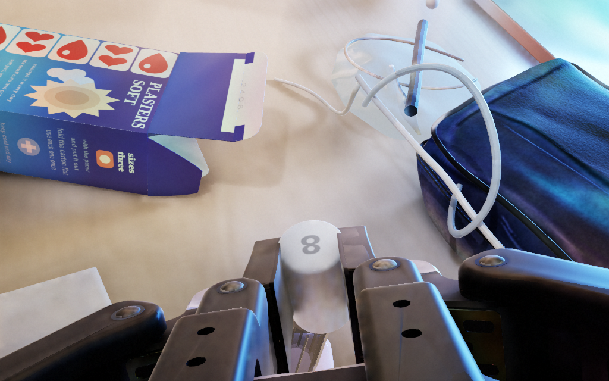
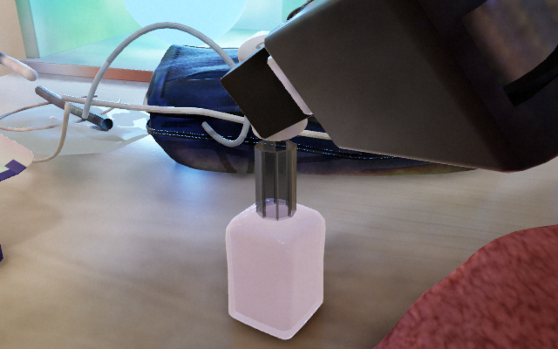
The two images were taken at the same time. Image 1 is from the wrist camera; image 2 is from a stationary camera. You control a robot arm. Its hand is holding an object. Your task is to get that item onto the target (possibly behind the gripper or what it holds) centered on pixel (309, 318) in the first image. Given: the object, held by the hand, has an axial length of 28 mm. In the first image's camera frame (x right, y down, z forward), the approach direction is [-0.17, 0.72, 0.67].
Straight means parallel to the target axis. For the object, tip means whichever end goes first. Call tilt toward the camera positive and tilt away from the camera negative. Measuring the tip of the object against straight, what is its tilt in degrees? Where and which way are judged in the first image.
-7°
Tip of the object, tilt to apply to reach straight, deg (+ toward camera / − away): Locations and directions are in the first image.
7°
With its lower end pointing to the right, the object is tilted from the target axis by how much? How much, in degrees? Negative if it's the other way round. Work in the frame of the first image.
16
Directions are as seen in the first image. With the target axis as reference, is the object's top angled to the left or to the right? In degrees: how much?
left, 16 degrees
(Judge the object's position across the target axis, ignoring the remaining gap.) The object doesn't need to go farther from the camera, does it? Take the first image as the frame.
No, it doesn't.
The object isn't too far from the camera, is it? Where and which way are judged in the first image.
Yes, it is.
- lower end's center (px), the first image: (322, 306)
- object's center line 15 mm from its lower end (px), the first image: (316, 274)
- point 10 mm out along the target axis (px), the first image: (315, 297)
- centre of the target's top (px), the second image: (275, 145)
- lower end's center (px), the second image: (279, 125)
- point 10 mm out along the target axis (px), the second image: (275, 115)
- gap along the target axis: 0.006 m
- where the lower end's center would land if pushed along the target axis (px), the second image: (279, 142)
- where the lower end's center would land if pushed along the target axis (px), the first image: (318, 318)
